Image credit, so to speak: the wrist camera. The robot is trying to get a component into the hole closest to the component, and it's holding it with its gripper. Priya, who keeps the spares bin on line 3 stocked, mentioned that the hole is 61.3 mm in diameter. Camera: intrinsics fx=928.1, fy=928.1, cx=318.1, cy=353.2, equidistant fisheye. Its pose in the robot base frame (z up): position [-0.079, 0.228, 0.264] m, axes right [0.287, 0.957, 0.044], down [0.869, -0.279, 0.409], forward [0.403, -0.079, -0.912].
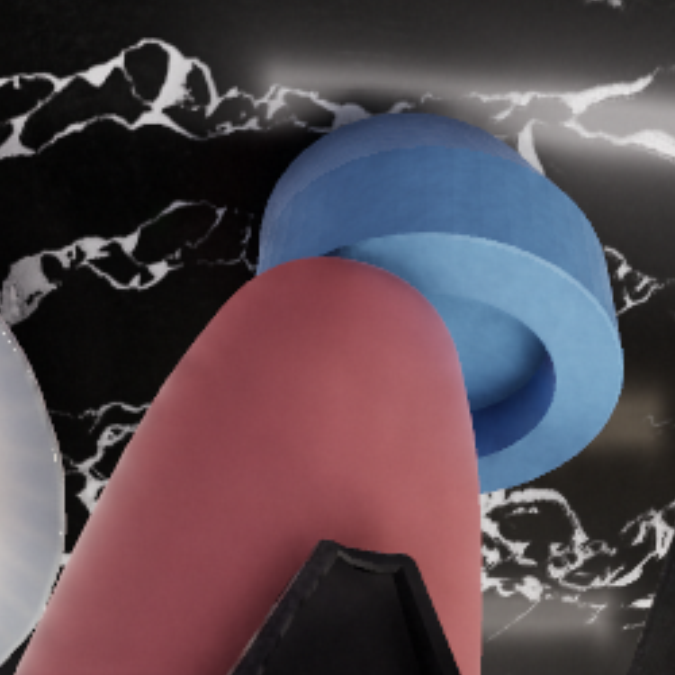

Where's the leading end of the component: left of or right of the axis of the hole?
Left
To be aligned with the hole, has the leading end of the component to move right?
Yes
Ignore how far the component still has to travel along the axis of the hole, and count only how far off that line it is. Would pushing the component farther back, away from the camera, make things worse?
No
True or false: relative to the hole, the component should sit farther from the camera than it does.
True
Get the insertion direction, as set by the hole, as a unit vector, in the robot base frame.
[-0.31, 0.24, -0.92]
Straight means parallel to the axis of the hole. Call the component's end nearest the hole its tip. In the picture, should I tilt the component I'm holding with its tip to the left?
Yes
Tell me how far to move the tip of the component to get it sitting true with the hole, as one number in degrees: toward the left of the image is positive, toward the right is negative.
4.5°
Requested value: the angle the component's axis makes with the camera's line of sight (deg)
44.9°
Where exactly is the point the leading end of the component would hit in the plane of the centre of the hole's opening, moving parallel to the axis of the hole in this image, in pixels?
(340, 333)
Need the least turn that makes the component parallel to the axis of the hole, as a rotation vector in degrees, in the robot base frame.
[-4, 2, 2]
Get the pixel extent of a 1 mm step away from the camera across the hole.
2.8
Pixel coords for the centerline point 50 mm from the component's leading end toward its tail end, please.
(297, 516)
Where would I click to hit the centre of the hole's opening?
(430, 387)
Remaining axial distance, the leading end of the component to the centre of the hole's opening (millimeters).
1.9 mm
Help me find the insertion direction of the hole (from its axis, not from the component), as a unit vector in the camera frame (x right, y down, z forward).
[0.10, -0.72, 0.69]
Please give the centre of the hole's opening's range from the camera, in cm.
22.6 cm
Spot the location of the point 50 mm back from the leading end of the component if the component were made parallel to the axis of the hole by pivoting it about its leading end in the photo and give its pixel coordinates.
(317, 521)
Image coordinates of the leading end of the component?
(340, 339)
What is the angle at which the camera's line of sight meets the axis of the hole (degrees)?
47.9°
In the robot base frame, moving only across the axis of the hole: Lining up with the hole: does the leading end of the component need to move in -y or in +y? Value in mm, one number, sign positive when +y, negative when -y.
+16.6
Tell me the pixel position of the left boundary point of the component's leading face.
(232, 326)
